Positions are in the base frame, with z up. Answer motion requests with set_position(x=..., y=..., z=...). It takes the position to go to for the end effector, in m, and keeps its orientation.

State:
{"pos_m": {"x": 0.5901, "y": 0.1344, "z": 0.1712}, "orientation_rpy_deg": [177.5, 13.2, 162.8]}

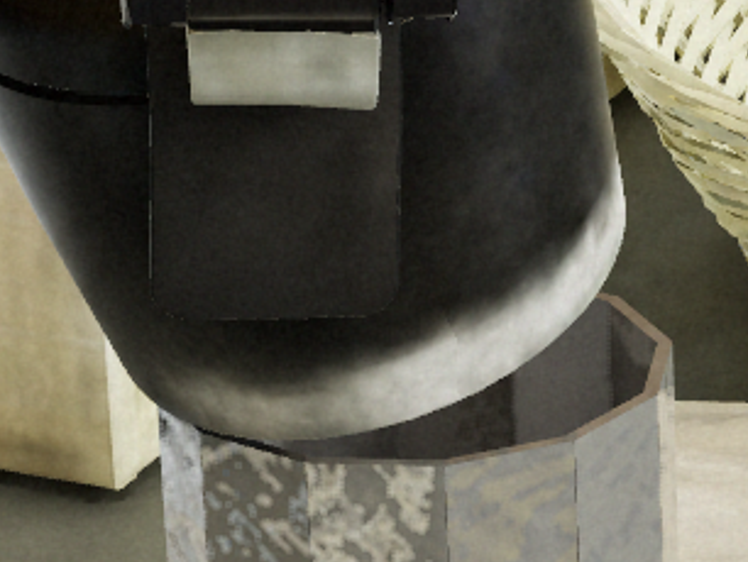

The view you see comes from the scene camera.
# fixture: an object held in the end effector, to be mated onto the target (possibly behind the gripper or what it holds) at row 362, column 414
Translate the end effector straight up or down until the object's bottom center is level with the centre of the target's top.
set_position(x=0.5901, y=0.1344, z=0.1620)

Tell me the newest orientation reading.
[177.5, 13.2, 162.8]

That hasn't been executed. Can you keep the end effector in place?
set_position(x=0.5901, y=0.1344, z=0.1712)
